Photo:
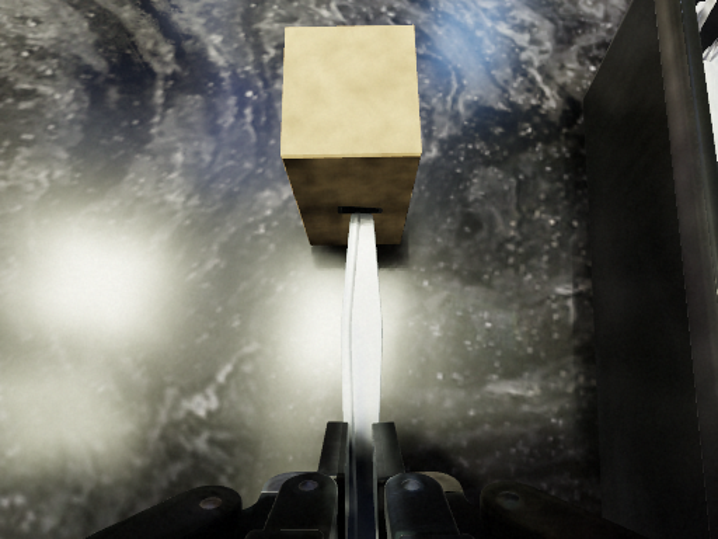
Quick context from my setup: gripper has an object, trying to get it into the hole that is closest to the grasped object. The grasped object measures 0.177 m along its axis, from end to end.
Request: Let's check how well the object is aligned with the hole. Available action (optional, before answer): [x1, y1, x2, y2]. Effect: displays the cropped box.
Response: [310, 130, 480, 300]
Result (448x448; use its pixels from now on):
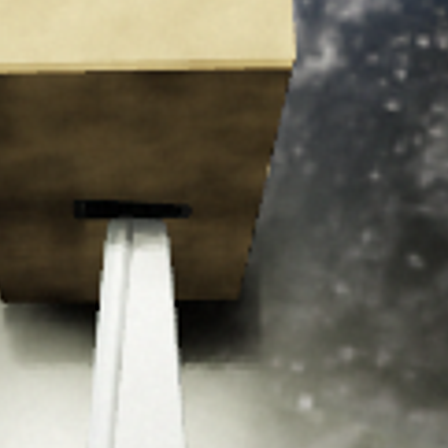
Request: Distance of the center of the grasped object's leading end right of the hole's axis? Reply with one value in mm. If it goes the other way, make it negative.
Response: 0.6
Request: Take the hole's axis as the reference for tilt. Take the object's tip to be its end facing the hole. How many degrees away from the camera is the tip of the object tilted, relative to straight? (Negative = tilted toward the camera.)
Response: -8.8°
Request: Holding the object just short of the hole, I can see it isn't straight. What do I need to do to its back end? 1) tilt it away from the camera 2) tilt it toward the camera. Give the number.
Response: 2
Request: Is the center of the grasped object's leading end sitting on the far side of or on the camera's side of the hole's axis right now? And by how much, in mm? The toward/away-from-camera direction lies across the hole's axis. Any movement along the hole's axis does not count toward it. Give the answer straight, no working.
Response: far side, 0.8 mm
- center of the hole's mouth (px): [132, 209]
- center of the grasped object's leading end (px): [137, 218]
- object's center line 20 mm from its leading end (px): [136, 383]
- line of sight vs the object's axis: 75.3 degrees
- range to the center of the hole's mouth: 14.6 cm
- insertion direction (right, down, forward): [-0.02, -0.96, 0.29]
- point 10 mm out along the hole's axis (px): [133, 287]
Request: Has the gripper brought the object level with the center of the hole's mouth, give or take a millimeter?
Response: yes
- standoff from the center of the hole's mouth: 0.8 mm
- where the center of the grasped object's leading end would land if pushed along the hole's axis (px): [137, 212]
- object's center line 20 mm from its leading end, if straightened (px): [140, 378]
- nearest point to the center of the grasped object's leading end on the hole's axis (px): [132, 215]
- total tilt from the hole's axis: 9.0 degrees
